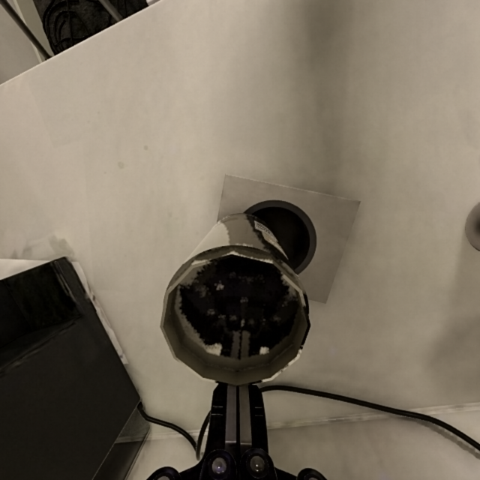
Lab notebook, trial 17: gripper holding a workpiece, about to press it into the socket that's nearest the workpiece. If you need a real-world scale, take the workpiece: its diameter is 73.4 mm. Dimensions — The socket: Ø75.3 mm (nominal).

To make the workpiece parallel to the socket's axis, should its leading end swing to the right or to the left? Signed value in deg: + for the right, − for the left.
6
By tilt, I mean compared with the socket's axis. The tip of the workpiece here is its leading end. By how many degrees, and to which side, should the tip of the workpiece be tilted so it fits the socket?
6° to the right
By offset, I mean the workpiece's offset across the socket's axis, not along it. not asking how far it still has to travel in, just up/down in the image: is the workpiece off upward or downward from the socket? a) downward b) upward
a
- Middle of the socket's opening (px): (272, 242)
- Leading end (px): (241, 248)
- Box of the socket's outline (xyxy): [237, 206, 309, 276]
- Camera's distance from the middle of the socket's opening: 23.1 cm
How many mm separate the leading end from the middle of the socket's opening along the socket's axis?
Unclear from nearly end-on: roughly 0 to 10 mm. A side view would help.
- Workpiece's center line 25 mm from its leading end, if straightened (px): (237, 255)
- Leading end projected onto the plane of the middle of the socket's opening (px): (241, 246)
